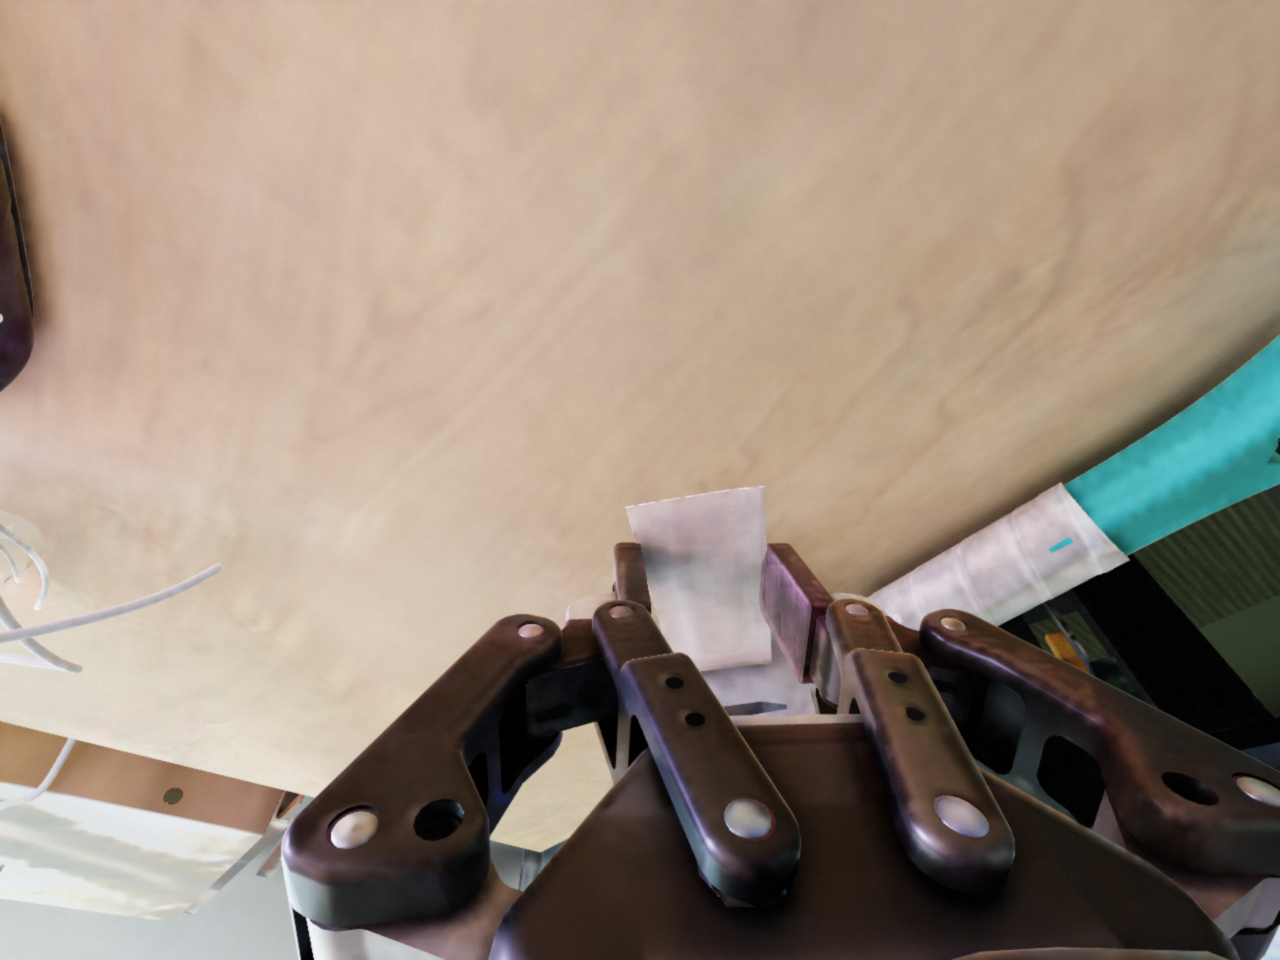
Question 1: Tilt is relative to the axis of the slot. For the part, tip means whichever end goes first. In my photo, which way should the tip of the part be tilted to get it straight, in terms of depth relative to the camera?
Toward the camera
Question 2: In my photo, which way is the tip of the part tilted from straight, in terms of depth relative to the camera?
Away from the camera
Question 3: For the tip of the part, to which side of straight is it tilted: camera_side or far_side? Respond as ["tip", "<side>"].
["tip", "far_side"]
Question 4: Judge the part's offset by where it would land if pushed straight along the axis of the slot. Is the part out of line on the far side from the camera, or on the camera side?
On the far side from the camera, 16.4 mm.
